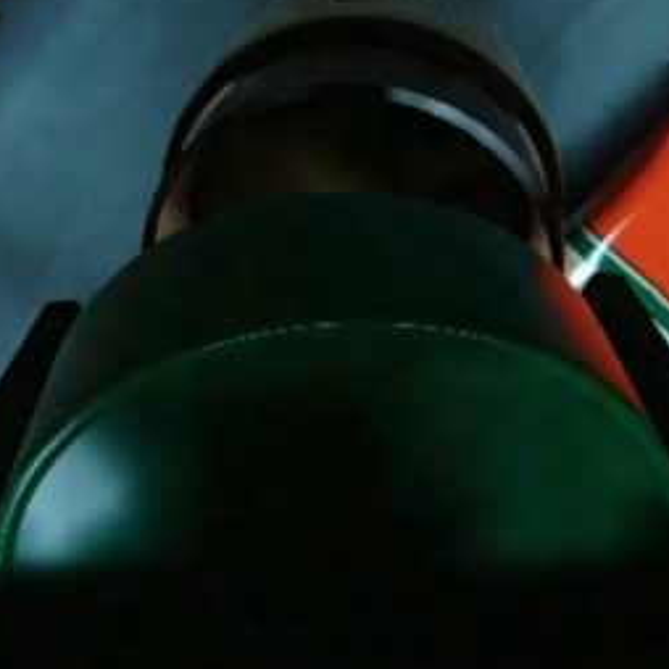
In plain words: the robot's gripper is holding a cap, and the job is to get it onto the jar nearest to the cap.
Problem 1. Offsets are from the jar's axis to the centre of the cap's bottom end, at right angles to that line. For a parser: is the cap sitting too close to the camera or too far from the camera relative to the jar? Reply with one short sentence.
It is too far from the camera.

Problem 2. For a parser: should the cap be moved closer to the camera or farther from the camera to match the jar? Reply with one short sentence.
It should be moved closer to the camera.

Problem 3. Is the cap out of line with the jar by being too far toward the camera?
No

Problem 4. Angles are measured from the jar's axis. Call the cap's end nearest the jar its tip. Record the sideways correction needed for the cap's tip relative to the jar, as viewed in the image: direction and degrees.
Right, 8°

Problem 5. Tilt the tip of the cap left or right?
Right

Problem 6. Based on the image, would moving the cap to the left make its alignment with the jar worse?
No

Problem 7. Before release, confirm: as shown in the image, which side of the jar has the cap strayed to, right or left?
Right

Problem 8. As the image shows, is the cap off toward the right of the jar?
Yes
